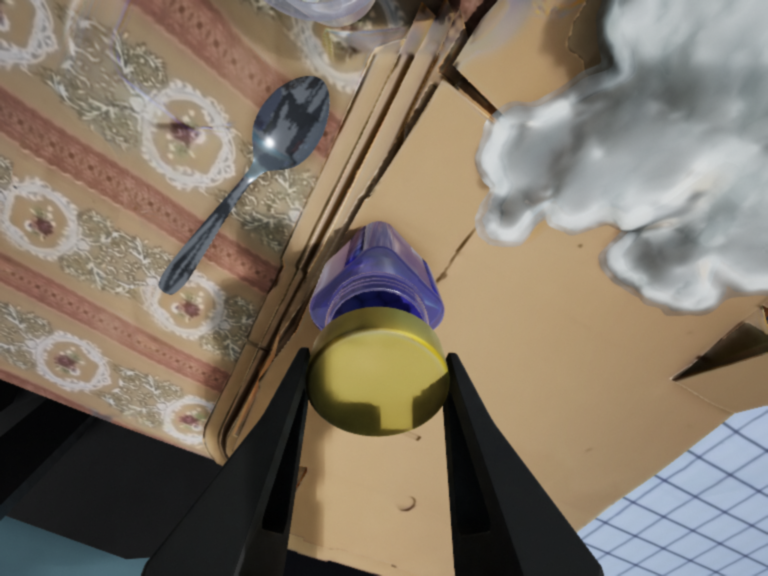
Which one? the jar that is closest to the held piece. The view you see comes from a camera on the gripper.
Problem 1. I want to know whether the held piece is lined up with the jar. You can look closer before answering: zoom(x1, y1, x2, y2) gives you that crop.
zoom(240, 220, 450, 430)
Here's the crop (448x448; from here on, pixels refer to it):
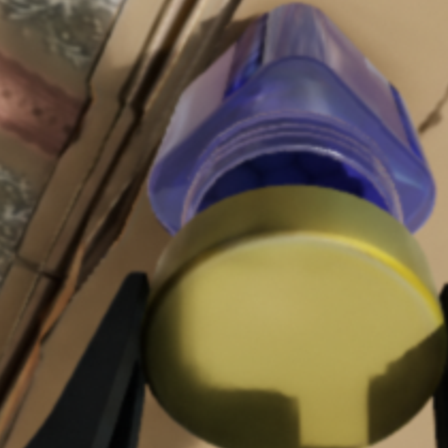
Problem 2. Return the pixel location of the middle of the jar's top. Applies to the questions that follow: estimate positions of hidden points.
(292, 243)
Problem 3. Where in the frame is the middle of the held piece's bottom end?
(293, 304)
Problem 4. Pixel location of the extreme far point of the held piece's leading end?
(293, 404)
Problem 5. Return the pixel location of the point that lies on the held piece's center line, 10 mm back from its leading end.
(293, 339)
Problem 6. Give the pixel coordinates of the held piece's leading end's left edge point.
(152, 304)
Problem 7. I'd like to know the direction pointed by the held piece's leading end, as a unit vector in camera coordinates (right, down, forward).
[-0.02, -0.48, 0.88]
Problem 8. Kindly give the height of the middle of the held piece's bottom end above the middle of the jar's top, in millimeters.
26 mm
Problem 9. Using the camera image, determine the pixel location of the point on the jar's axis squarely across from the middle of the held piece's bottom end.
(292, 312)
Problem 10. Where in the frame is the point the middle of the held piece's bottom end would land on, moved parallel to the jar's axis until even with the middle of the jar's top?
(293, 236)
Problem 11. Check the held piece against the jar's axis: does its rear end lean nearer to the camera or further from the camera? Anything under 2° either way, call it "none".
Further
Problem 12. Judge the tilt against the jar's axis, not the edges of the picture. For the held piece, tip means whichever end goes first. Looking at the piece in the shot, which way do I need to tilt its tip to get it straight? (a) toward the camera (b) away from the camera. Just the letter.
b
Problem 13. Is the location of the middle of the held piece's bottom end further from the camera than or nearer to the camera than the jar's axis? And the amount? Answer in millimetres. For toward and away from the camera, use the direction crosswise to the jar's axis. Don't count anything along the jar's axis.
Nearer, 2 mm
